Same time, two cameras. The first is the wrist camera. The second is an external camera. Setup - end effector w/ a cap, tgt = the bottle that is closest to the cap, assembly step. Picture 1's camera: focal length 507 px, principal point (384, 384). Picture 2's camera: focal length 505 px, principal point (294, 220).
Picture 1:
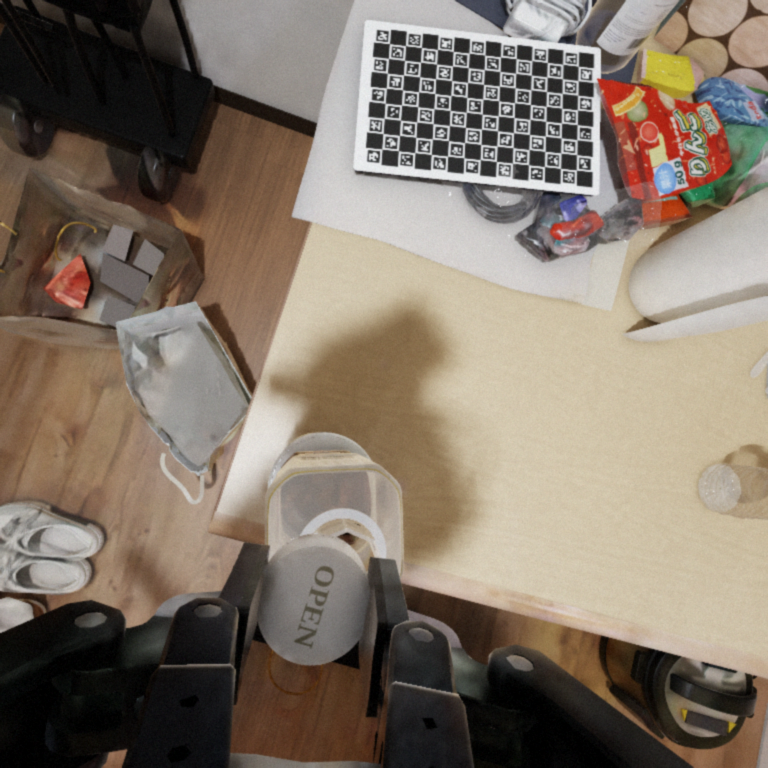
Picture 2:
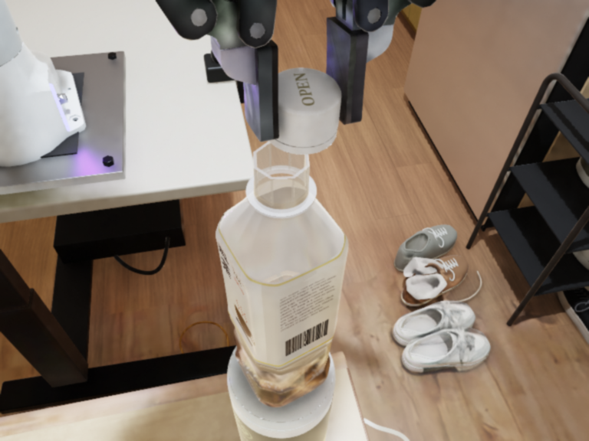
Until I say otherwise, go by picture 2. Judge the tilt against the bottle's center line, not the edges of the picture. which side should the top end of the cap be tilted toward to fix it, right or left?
left

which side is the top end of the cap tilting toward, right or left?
right

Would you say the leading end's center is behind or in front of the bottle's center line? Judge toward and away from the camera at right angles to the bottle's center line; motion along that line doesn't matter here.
Behind

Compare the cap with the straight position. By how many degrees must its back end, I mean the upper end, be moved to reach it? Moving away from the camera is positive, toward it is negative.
+3°

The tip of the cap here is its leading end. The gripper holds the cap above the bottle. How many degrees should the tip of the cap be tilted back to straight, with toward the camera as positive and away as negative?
+3°
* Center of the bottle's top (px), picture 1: (345, 568)
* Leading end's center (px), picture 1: (314, 586)
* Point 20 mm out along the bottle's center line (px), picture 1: (350, 587)
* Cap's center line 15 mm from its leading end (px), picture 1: (314, 600)
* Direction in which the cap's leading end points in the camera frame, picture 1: [-0.13, 0.15, 0.98]
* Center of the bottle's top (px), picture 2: (281, 158)
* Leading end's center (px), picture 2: (300, 129)
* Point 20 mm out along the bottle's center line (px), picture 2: (281, 122)
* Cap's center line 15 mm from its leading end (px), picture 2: (303, 100)
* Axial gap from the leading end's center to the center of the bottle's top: 11 mm
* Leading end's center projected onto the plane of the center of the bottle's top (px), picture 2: (299, 149)
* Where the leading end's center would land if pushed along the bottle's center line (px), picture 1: (314, 575)
